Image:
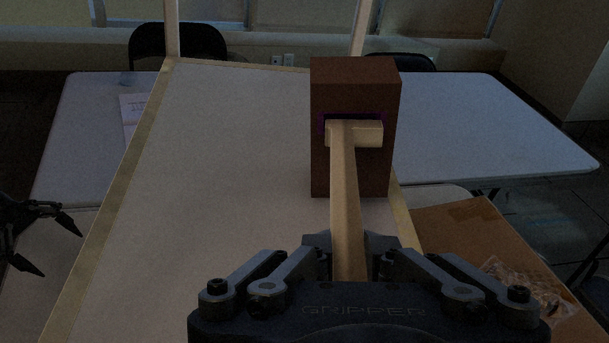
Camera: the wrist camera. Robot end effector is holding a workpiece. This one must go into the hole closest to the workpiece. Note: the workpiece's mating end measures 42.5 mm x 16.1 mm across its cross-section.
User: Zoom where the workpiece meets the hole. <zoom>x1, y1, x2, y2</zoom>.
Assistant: <zoom>200, 70, 470, 340</zoom>
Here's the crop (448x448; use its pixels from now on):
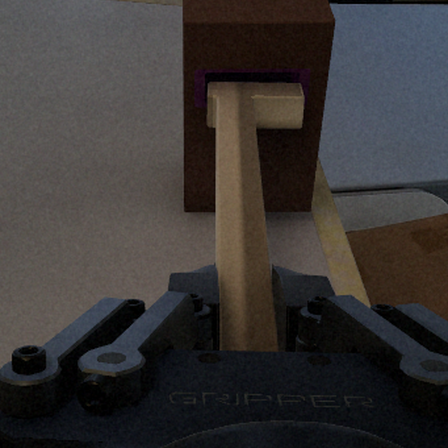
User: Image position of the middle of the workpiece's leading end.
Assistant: (253,97)
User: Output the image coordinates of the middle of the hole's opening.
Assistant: (251,88)
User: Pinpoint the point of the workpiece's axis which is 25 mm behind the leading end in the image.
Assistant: (256,122)
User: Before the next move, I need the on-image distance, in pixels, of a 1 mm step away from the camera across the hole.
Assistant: 1.9
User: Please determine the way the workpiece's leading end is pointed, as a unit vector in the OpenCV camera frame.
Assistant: [0.05, -0.51, 0.86]
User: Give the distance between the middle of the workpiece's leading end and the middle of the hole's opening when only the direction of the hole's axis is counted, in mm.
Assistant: 2.8
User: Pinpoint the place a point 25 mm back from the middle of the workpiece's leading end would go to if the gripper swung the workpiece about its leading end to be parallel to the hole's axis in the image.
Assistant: (258,128)
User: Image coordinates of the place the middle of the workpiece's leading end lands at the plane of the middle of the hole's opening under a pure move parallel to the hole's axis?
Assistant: (253,94)
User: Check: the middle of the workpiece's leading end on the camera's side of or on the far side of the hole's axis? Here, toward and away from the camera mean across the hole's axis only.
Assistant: far side
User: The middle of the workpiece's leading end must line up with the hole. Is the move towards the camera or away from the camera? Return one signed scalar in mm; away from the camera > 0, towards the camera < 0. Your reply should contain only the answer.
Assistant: -3.4
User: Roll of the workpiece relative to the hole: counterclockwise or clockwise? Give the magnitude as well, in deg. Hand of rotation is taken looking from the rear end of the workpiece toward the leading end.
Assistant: 0°
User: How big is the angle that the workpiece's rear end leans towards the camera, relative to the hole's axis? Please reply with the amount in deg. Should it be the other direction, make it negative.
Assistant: +7
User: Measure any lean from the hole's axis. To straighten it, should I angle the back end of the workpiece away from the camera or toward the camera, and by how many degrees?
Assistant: Away from the camera, 7 degrees
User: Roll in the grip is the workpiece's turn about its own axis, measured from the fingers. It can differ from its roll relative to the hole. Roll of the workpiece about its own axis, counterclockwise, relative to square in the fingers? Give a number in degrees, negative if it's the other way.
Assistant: 0
